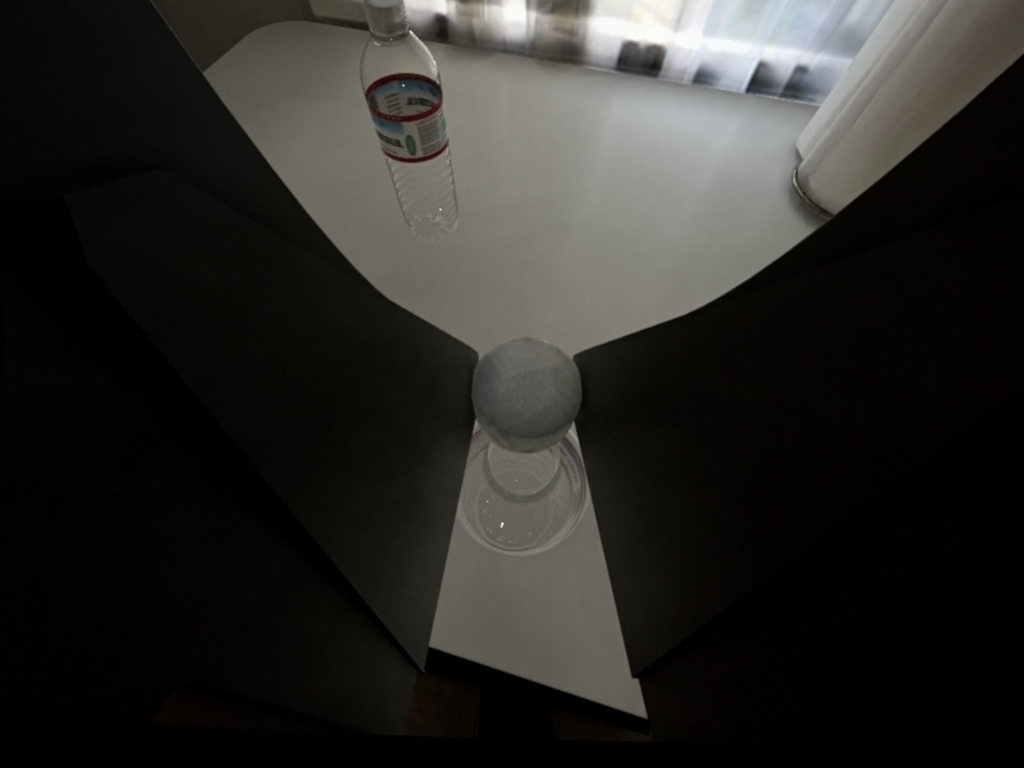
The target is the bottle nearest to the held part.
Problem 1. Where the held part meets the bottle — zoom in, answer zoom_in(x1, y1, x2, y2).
zoom_in(400, 280, 670, 550)
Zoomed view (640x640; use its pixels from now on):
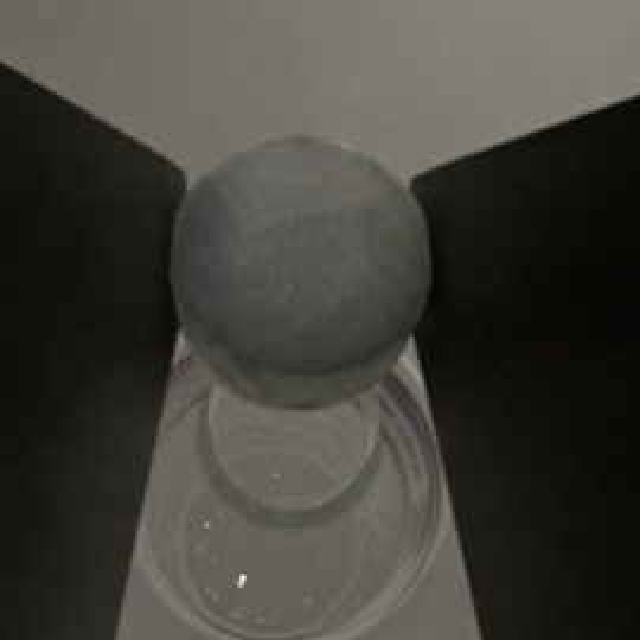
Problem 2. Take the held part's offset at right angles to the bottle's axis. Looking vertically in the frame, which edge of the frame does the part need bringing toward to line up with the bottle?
The bottom edge
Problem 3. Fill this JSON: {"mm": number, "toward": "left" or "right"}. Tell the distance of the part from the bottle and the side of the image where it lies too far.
{"mm": 0.9, "toward": "left"}
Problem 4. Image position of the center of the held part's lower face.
(295, 295)
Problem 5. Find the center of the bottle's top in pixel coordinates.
(290, 430)
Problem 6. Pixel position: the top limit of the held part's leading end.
(294, 189)
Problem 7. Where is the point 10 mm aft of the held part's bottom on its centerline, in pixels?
(299, 263)
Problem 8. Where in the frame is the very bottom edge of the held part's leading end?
(297, 413)
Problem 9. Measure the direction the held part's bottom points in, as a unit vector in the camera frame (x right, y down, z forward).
[-0.01, 0.40, 0.92]
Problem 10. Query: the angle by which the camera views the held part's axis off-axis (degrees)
21 deg
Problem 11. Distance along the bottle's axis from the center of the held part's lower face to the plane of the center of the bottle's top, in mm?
Unclear when looking along the axis: roughly 35 to 50 mm. A side view would settle it.
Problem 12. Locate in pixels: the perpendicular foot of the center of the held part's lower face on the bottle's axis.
(304, 358)
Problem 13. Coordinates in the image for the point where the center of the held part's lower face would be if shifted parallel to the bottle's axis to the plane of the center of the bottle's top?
(284, 381)
